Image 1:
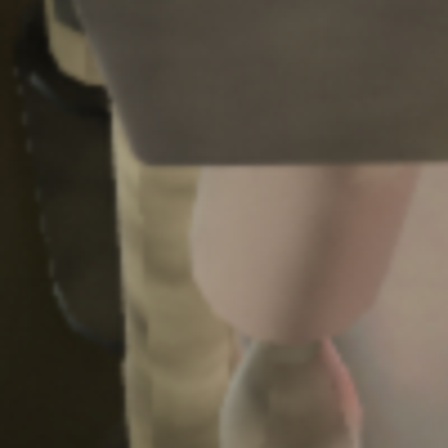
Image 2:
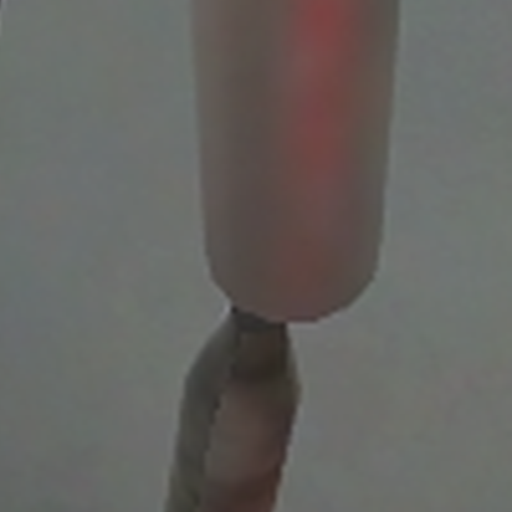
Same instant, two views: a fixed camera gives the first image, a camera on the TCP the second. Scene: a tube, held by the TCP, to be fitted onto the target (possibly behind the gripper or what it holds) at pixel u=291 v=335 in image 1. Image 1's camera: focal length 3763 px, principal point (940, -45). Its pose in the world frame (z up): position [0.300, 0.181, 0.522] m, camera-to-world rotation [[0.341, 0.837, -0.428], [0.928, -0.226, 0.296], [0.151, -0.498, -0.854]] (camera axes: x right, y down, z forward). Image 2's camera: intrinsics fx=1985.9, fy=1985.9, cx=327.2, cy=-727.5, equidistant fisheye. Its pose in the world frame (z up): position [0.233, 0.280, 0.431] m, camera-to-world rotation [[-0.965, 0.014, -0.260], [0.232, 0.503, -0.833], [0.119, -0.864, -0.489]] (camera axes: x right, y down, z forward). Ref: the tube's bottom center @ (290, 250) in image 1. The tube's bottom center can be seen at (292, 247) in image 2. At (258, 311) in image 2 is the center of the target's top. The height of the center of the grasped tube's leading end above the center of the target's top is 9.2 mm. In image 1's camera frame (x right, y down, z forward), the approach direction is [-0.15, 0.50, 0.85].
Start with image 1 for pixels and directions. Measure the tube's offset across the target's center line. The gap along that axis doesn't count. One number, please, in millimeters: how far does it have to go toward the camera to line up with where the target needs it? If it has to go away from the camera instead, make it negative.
+2 mm
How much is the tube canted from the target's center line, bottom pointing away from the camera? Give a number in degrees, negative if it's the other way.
6
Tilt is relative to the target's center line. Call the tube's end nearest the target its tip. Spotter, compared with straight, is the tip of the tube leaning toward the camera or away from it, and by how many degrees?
Away from the camera, 6°
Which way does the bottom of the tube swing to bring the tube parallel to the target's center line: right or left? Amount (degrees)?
5° right
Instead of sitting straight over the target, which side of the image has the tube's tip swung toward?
Left
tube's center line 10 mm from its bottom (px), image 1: (304, 192)
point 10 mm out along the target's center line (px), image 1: (292, 267)
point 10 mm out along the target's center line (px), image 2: (271, 240)
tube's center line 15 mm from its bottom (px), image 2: (293, 139)
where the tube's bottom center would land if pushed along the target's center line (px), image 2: (279, 311)
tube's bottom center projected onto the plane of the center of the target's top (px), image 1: (289, 313)
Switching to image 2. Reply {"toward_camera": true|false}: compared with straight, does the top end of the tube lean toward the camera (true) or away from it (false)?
{"toward_camera": true}
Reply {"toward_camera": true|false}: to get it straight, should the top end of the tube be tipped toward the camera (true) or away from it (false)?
{"toward_camera": false}
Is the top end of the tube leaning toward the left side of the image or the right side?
Left side
